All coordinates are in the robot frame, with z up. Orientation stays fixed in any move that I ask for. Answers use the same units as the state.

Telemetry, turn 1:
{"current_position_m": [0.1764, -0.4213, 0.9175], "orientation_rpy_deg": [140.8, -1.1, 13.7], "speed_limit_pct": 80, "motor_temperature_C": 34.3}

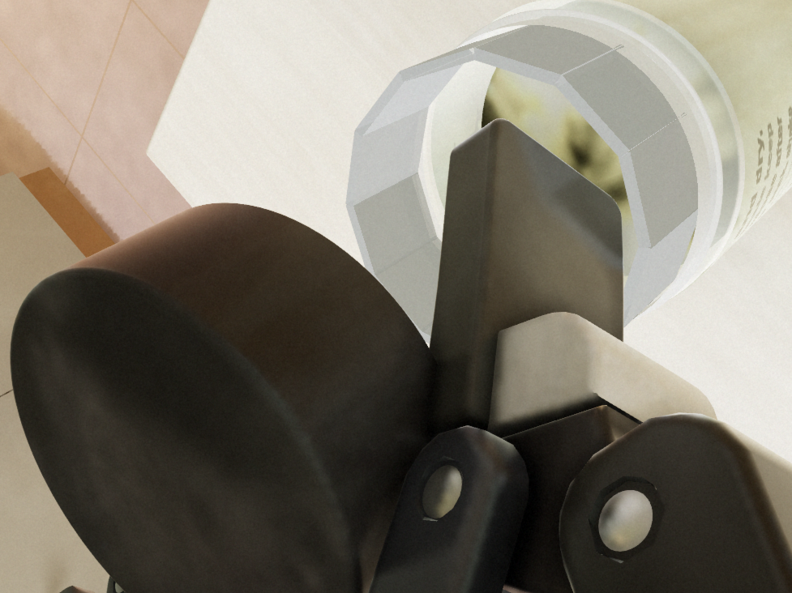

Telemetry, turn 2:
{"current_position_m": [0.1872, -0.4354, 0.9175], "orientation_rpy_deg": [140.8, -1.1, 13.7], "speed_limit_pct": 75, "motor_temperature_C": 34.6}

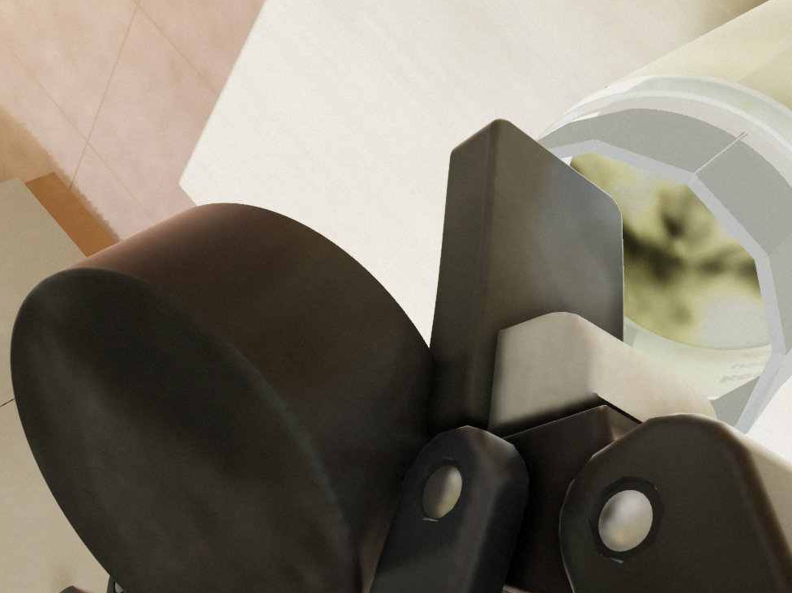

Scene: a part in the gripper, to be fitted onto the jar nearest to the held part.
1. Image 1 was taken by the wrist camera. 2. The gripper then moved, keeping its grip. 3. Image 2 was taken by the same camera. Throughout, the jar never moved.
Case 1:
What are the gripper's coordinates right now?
[0.1872, -0.4354, 0.9175]
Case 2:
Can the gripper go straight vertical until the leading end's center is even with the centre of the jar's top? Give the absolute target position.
[0.1872, -0.4354, 0.8861]
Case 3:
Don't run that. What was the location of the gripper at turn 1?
[0.1764, -0.4213, 0.9175]
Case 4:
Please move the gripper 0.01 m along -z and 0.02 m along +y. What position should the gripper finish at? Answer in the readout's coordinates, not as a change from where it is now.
[0.1872, -0.4154, 0.9075]
